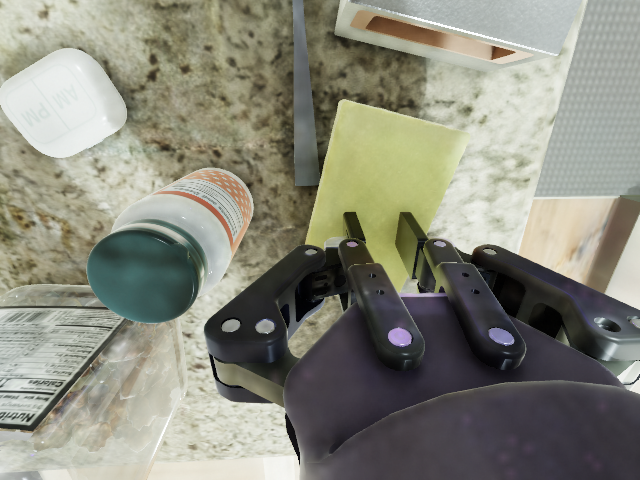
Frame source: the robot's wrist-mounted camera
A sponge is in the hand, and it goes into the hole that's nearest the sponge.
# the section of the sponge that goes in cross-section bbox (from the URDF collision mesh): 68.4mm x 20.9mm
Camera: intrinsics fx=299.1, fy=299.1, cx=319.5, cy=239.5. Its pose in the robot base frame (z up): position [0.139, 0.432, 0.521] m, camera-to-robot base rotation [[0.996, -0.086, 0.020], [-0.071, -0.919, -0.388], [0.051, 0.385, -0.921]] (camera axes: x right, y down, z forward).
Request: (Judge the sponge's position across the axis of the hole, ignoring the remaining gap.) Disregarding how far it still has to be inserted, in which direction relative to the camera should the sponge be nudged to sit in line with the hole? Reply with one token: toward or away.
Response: away

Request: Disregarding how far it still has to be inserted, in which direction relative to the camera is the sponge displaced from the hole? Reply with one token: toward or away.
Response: toward

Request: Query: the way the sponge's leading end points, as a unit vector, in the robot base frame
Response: [0.29, 0.95, 0.11]

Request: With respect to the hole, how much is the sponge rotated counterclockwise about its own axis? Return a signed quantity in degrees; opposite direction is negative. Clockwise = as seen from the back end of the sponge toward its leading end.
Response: 1

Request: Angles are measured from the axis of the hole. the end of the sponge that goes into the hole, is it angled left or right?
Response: right

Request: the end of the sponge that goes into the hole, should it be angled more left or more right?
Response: left

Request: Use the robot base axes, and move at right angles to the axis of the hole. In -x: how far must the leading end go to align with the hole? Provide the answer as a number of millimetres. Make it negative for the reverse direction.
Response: -7

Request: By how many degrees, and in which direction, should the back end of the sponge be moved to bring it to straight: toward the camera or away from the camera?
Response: 5°, toward the camera

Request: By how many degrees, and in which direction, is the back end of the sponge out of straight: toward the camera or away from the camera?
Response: 5°, away from the camera

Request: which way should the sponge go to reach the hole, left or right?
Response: right

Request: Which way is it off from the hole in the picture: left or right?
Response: Left

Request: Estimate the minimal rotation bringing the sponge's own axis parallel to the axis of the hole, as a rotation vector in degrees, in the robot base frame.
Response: [-6, 2, 2]
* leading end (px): [405, 115]
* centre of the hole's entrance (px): [438, 39]
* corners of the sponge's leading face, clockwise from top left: [340, 97], [456, 127], [473, 133], [343, 99]
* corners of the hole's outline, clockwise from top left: [374, 14], [519, 52], [491, 60], [364, 28]
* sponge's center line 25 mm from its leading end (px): [388, 162]
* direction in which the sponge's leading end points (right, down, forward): [0.23, -0.86, -0.46]
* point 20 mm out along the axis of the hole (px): [425, 85]
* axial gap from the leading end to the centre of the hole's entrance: 36 mm
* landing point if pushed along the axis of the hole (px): [427, 35]
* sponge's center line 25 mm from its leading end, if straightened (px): [391, 163]
